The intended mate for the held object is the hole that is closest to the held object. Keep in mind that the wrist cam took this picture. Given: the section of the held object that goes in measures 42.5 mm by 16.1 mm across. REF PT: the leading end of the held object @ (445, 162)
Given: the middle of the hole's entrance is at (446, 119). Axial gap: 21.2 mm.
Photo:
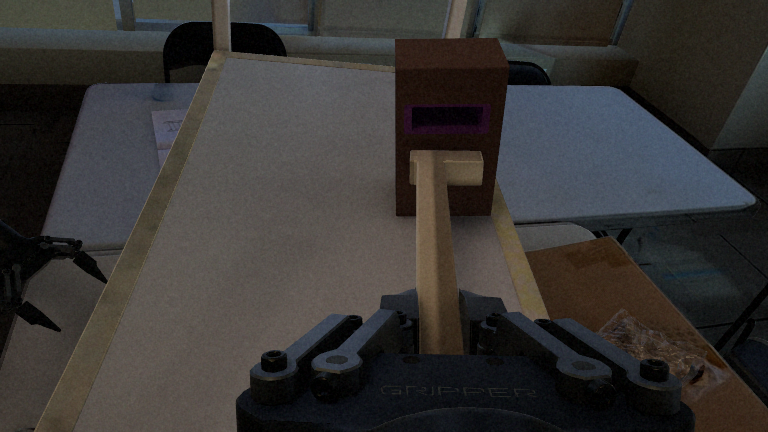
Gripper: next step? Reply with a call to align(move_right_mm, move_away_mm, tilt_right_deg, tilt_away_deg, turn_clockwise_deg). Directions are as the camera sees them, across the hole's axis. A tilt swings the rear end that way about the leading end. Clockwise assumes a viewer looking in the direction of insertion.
align(5.2, -16.9, 1, 7, 0)
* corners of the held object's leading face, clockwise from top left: (410, 149), (481, 150), (479, 174), (409, 173)
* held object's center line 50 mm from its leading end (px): (449, 202)
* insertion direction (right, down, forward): [0.01, -0.61, 0.79]
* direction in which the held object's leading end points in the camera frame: [0.05, -0.51, 0.86]
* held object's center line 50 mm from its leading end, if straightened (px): (452, 211)
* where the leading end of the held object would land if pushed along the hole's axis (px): (442, 144)
